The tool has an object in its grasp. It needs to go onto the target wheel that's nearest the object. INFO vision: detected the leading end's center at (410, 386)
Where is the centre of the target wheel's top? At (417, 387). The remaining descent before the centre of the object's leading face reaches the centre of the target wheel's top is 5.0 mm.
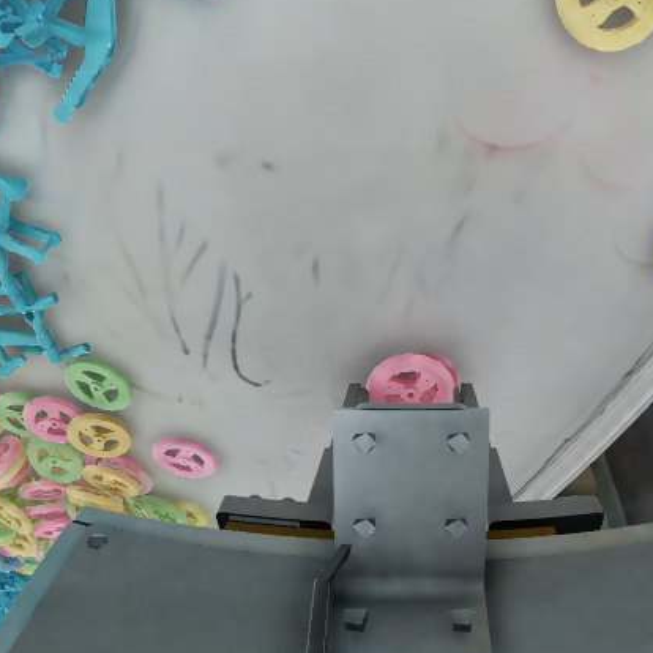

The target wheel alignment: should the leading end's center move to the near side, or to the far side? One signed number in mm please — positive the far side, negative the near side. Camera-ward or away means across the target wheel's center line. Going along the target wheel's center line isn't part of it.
7.4
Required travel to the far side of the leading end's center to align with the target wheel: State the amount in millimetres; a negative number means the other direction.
7.4
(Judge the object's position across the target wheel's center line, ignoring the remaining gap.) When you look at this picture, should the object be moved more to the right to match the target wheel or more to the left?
right
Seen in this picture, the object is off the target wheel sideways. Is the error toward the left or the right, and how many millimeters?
Toward the left, 2.4 mm
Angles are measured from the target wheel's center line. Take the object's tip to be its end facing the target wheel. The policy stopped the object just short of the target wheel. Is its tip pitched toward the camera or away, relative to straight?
Its tip is pitched away from the camera.
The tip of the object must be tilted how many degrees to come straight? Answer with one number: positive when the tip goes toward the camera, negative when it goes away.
+11°
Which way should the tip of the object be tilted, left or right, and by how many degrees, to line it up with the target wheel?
Left, 3 degrees
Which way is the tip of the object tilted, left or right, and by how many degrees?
Right, 3 degrees
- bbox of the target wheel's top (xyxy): [376, 360, 457, 411]
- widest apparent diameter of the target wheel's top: 81 px
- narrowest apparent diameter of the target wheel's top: 51 px
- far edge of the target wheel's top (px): (419, 411)
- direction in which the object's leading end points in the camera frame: [0.04, -0.38, 0.93]
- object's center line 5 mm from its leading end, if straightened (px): (411, 397)
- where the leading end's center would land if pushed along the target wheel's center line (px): (409, 375)
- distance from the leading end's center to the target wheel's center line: 7.7 mm
